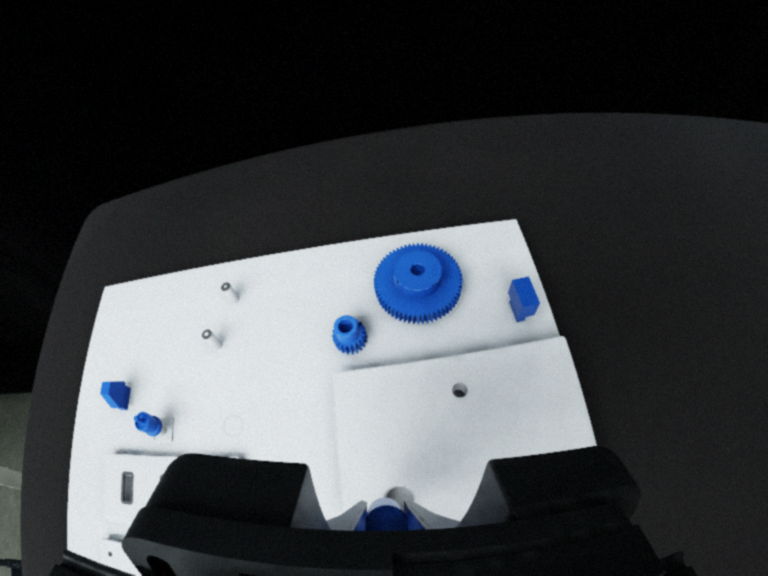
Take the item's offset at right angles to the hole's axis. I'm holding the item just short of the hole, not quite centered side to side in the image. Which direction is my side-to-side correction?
Rightward.
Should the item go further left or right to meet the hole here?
right
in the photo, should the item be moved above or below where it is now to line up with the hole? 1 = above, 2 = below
1
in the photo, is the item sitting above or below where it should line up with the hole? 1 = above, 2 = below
2
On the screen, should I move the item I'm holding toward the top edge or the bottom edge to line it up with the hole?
top
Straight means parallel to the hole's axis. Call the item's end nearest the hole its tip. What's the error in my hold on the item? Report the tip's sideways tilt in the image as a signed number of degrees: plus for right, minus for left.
-6°
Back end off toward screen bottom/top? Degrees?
Toward screen bottom, 5°
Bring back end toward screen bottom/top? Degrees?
Toward screen top, 5°
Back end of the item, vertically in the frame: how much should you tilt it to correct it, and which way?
5°, up
